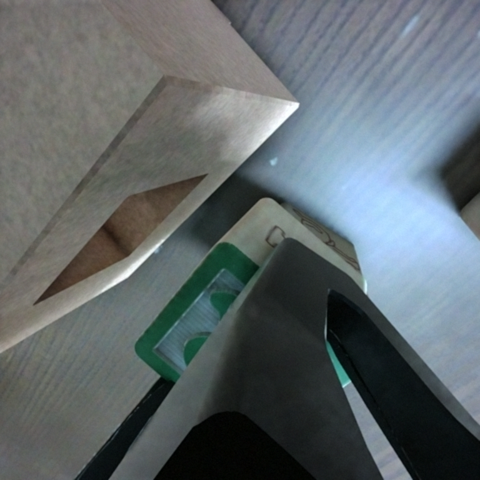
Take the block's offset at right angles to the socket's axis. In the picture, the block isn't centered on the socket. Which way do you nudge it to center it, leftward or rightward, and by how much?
Leftward, 7.1 mm
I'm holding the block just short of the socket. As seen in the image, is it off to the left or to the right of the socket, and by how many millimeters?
To the right, 7.1 mm
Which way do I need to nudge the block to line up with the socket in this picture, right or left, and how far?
Left, 7.1 mm
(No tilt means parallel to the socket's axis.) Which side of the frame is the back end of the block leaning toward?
Right
